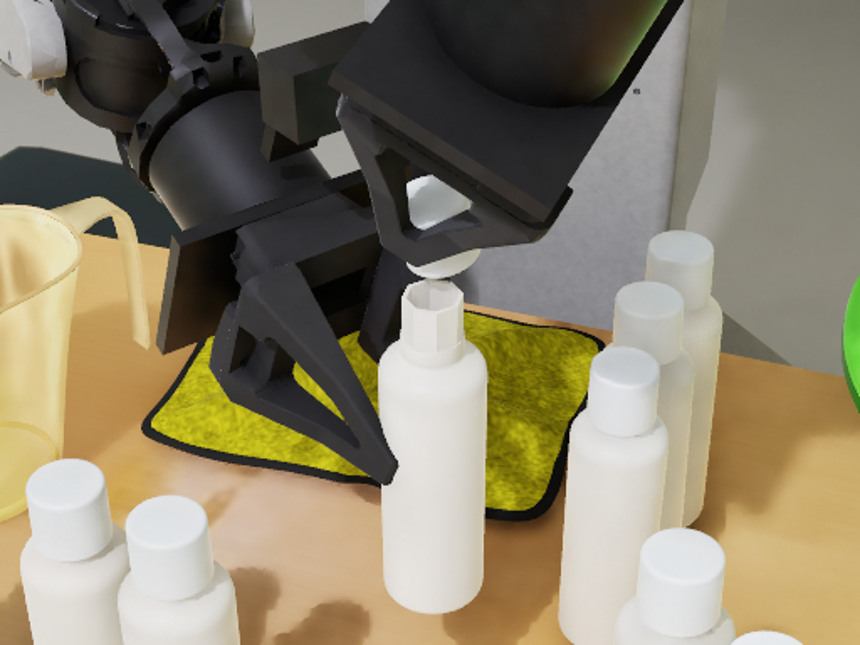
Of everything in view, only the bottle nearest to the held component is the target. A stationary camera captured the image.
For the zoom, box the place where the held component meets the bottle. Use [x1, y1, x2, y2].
[310, 150, 540, 380]
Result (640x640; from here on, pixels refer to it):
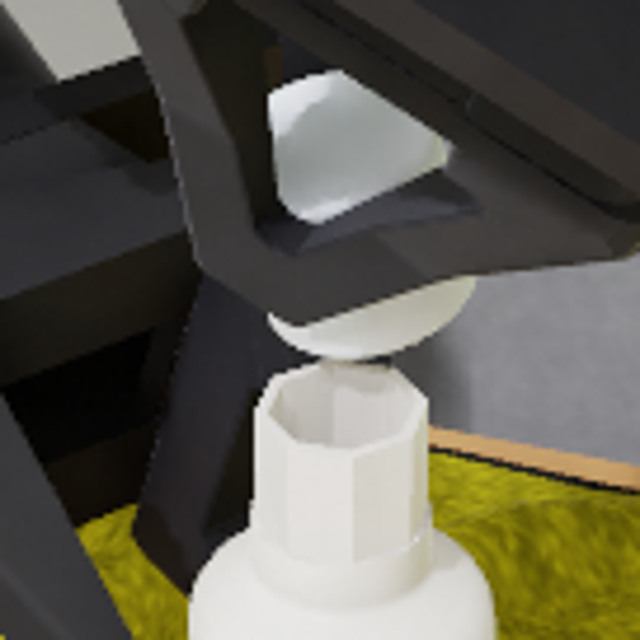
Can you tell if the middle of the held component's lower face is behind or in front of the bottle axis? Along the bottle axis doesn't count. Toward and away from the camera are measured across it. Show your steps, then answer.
Bottom at (372, 285), bottle at (341, 406)
Gap along the axis ≈ 9.2 mm
Pushed straight on, it lands at (372, 350)
Its miss has a component of 55.8 px away from the viewer
Scale that way ≈ 4.82 px/mm
Offset = 55.8 / 4.82 = 11.6 mm
Answer: behind
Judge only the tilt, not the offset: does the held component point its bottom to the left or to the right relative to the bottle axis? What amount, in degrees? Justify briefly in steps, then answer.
Bottom at (372, 285)
20 mm back along its center line: (332, 156)
If it were straight, that would be at (373, 137)
The difference has a component of 41.1 px to the left
At about 8.89 px/mm, that's 41.1 / 8.89 = 4.6 mm
Its rear end leans asin(4.6 / 20) = 13° that way, so its bottom points to the right
Answer: 13 deg right
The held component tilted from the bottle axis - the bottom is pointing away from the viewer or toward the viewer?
away
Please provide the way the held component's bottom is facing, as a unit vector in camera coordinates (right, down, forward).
[0.23, 0.70, 0.68]
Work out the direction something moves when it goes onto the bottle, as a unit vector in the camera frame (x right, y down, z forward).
[0.00, 0.81, 0.58]
